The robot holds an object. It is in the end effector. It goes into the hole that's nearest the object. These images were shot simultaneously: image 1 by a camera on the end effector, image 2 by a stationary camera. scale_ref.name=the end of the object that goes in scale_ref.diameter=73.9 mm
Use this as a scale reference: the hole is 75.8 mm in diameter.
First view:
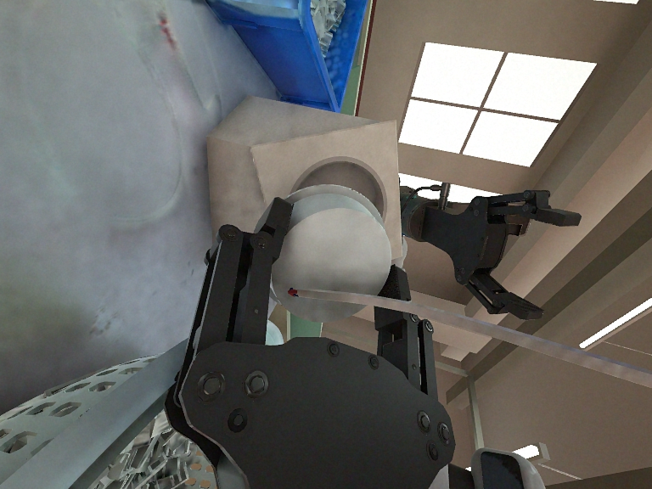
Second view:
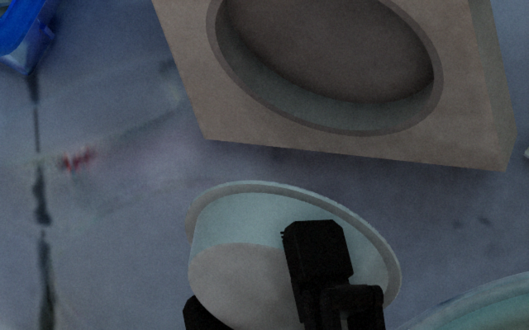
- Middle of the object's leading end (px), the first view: (323, 253)
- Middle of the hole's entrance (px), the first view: (339, 212)
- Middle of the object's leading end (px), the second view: (293, 249)
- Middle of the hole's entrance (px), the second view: (323, 55)
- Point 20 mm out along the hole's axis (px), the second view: (304, 99)
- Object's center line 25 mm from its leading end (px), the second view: (270, 311)
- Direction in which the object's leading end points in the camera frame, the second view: [0.30, -0.77, 0.56]
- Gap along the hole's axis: 58 mm
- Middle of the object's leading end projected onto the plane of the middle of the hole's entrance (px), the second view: (345, 116)
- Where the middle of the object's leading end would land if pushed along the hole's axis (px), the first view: (301, 224)
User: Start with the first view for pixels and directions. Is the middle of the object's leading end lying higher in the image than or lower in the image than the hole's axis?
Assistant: Lower
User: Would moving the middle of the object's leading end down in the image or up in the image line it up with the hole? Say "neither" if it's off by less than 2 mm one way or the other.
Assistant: Up
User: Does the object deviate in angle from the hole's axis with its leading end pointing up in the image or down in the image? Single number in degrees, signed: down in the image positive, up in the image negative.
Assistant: -0.7
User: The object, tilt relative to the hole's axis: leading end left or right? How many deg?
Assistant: Right, 0.5°
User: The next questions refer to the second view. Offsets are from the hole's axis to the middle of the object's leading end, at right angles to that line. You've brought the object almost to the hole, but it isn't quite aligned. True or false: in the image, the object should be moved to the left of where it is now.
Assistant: True
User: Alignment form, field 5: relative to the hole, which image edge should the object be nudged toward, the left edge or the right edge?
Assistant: Left edge
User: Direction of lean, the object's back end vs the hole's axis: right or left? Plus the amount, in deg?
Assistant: Right, 0.8°
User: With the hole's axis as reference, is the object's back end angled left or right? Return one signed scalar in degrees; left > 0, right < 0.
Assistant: -0.8
